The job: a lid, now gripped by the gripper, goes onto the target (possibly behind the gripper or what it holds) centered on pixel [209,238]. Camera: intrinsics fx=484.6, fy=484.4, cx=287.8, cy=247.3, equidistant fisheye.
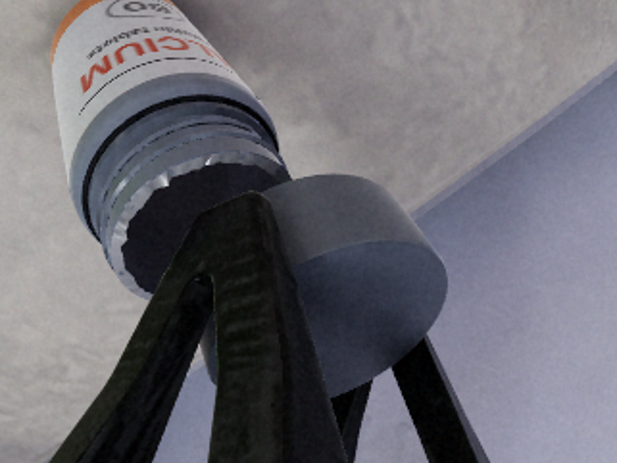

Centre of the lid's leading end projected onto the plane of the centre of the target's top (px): [281, 239]

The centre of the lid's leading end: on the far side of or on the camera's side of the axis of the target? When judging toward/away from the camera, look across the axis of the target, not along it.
Far side
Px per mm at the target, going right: 5.0
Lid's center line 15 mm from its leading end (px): [330, 327]

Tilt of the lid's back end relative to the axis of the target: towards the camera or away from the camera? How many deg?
Towards, 6 degrees
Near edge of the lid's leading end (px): [264, 190]
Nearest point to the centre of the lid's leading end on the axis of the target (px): [228, 275]
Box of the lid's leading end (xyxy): [185, 173, 406, 346]
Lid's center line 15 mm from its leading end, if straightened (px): [338, 327]
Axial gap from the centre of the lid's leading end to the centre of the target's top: 10.4 mm

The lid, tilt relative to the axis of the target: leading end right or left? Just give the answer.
Right

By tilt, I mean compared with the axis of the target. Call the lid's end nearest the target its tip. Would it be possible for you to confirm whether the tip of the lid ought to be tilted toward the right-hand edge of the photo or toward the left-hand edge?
It ought to be tilted toward the left-hand edge.
